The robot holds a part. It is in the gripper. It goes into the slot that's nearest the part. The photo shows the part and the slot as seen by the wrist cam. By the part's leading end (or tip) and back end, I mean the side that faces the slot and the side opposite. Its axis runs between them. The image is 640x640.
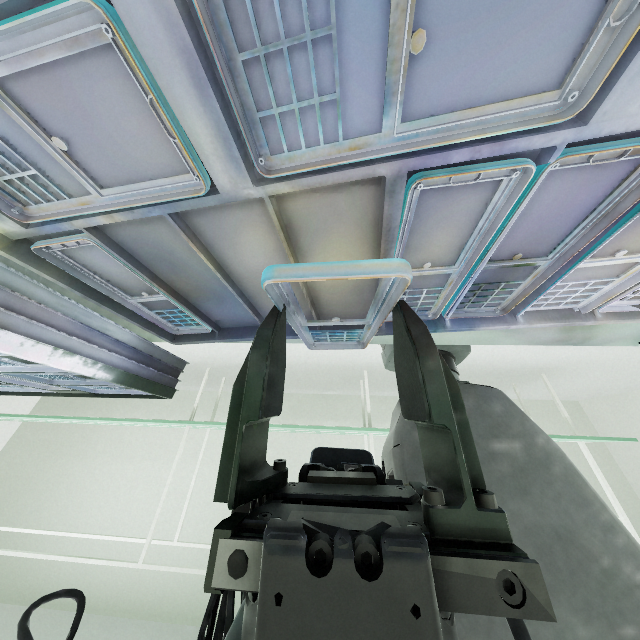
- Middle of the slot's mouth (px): (339, 282)
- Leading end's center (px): (335, 319)
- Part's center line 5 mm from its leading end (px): (336, 326)
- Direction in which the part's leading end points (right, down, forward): [0.00, -0.94, 0.33]
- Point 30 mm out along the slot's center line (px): (340, 314)
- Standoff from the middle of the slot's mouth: 38.2 mm
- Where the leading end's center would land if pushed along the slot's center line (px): (335, 277)

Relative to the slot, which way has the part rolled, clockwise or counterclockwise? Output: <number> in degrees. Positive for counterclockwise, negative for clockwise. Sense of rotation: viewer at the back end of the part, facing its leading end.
-6.5

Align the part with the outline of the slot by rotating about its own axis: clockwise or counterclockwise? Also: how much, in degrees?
Counterclockwise, 6.5°

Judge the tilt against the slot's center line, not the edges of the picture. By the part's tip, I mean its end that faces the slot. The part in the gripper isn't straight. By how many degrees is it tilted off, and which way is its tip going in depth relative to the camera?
12.8°, tip toward the camera

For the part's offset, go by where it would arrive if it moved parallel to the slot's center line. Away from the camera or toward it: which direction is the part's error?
Toward the camera.

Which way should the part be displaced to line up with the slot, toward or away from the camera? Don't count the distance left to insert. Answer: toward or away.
away

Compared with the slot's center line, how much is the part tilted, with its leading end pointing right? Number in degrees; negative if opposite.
-0.9
